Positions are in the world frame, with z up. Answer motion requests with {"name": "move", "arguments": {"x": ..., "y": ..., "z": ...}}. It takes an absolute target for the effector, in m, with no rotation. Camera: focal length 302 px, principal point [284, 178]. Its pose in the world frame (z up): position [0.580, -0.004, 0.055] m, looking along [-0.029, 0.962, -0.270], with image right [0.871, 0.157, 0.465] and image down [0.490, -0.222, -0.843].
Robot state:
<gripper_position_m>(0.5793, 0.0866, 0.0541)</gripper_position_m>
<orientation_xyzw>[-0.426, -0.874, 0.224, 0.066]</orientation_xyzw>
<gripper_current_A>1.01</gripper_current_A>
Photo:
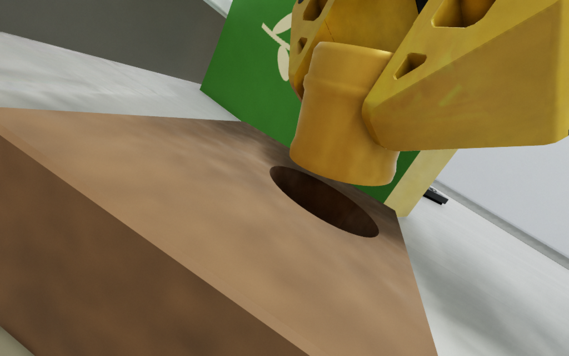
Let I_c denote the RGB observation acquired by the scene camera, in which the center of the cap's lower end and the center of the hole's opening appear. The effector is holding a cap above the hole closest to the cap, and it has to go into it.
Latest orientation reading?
[-0.426, -0.874, 0.224, 0.066]

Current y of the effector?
0.0866 m
